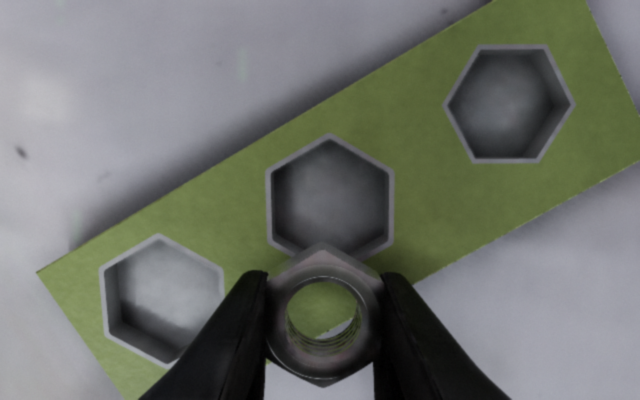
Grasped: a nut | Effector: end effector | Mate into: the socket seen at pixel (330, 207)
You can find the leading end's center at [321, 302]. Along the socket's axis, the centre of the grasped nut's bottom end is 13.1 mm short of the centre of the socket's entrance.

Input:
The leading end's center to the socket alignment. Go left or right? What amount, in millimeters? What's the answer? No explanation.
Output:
Right, 1.9 mm

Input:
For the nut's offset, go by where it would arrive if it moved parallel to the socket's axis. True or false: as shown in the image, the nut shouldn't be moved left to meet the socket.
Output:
True

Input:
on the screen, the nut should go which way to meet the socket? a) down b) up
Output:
b

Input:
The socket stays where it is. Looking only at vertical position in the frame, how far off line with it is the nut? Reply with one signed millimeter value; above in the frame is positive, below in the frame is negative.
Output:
-18.3 mm

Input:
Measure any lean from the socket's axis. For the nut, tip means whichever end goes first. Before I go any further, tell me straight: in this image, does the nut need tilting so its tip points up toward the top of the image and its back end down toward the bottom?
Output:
Yes

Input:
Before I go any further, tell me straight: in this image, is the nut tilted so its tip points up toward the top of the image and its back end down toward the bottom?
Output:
No
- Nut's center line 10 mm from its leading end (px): [322, 318]
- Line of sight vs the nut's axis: 17°
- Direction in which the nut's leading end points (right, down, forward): [-0.01, -0.07, 1.00]
